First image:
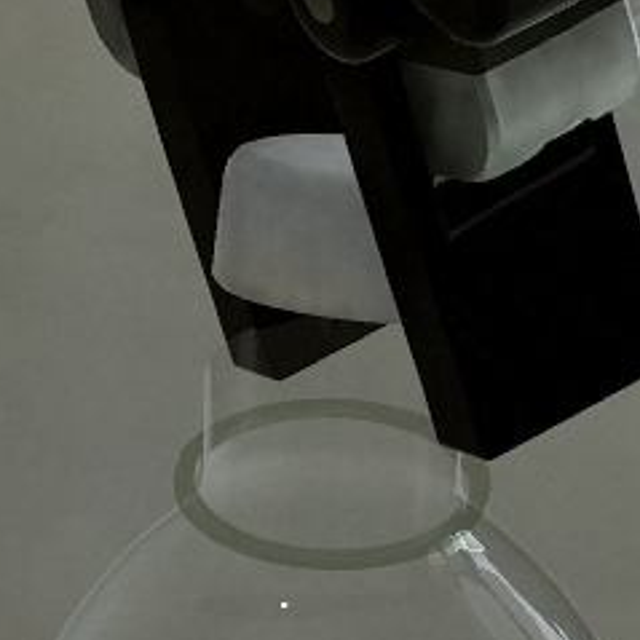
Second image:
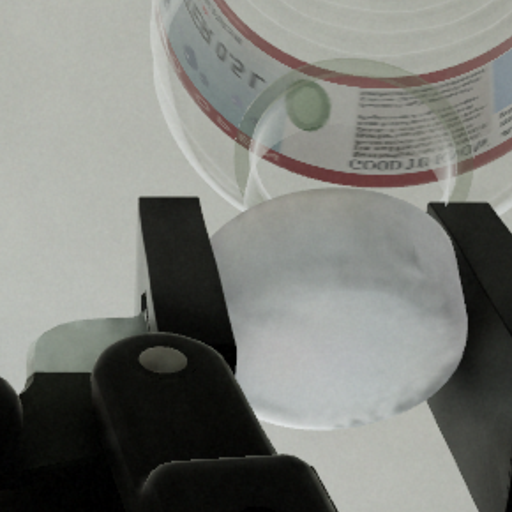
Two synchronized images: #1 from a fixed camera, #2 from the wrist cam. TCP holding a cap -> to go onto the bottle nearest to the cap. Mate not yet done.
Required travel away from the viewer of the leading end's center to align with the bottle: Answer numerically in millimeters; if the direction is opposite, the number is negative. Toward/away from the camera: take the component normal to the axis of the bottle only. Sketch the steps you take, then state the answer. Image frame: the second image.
The second image: leading end at (321, 274), bottle at (342, 211)
The first image: leading end at (376, 292), bottle at (334, 378)
Let g be the gap along the axis, d the offset away from the second image's camera, and s the offset to the right in the second image
s ≈ -1.1 mm
In the second image it looks 7.2 mm out along the axis: 0.54 g + 0.84 d + 0.01 s = 7.2
In the first image it looks 7.5 mm out along the axis: 0.86 g + 0.28 d + 0.42 s = 7.5
Solving: g = 8.2 mm, d = 3.3 mm
So: -3.3
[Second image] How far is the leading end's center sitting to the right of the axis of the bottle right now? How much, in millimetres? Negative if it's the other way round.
-1.1
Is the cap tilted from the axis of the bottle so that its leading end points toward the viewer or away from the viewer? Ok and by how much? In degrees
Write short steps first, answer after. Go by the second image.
Leading end at (321, 274)
10 mm back along its center line: (332, 347)
If it were straight, that would be at (311, 329)
The difference has a component of 17.4 px away from the viewer
At about 7.66 px/mm, that's 17.4 / 7.66 = 2.3 mm
Its rear end leans asin(2.3 / 10) = 13° that way, so its leading end points toward the viewer
So: 13° toward
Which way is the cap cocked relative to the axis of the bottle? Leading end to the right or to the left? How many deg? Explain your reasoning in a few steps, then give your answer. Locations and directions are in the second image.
Leading end at (321, 274)
10 mm back along its center line: (332, 347)
If it were straight, that would be at (311, 329)
The difference has a component of 23.5 px to the right
At about 9.84 px/mm, that's 23.5 / 9.84 = 2.4 mm
Its rear end leans asin(2.4 / 10) = 14° that way, so its leading end points to the left
So: 14° left
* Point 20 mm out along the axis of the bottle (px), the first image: (339, 175)
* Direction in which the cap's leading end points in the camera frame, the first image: [-0.08, 0.99, 0.15]
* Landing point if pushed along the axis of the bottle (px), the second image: (328, 234)
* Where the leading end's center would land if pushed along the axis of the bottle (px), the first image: (374, 374)
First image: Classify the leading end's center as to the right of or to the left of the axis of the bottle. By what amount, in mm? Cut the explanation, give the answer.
3.4 mm right
